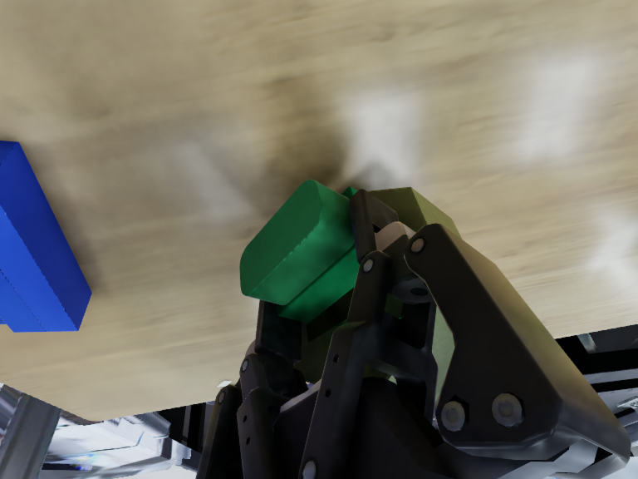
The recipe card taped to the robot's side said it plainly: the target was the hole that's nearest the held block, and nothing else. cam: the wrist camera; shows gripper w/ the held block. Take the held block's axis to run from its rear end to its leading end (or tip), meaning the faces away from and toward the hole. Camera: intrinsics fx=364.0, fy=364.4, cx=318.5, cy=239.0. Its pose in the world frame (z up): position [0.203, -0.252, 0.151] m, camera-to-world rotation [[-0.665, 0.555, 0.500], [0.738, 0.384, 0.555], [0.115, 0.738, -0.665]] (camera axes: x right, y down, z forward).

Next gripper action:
Tilt the held block's rear end 4° toward the top of the picture, pivoting on its leading end. Twist it 2° clockwise, as seen from its rear end. Shift the held block 7 mm toward the bottom of the picture and 4 mm toward the viewer. Then slide it straight in.
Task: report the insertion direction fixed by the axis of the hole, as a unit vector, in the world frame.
[0.00, 1.00, 0.00]
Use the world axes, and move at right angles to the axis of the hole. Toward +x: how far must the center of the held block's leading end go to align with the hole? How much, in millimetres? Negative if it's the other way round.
3
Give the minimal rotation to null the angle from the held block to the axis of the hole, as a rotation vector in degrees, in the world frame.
[3, 0, -3]
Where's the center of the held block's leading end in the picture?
(341, 264)
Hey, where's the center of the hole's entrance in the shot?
(348, 284)
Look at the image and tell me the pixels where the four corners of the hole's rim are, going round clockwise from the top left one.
(302, 288), (390, 222), (410, 278), (308, 343)
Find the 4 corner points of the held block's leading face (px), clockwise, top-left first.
(298, 274), (378, 200), (399, 251), (307, 324)
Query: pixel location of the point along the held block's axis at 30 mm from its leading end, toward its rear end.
(292, 245)
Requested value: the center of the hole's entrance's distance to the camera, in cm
17.9 cm
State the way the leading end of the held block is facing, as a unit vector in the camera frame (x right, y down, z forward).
[0.76, 0.31, 0.56]
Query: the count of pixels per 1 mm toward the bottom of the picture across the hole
2.1
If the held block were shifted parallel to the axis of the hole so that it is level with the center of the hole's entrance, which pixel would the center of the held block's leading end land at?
(349, 268)
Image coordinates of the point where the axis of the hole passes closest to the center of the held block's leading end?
(340, 280)
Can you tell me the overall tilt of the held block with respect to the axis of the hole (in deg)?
4°
